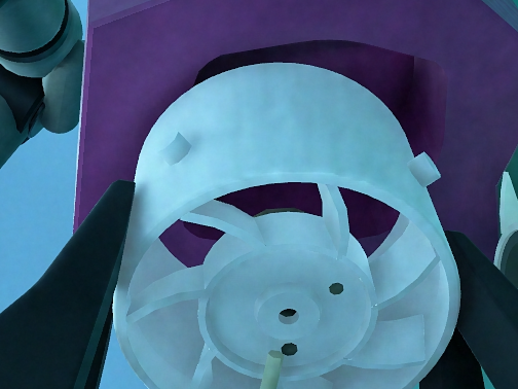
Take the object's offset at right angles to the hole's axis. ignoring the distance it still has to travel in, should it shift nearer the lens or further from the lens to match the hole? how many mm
further from the lens, 1 mm
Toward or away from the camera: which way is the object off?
Toward the camera
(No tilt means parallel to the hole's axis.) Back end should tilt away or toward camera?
away
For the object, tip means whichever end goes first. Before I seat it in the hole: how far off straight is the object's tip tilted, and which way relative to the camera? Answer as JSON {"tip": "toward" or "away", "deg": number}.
{"tip": "away", "deg": 12.5}
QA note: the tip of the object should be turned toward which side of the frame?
Left
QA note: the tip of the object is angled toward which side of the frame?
Right
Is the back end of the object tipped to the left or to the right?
left
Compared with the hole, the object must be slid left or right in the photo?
Right
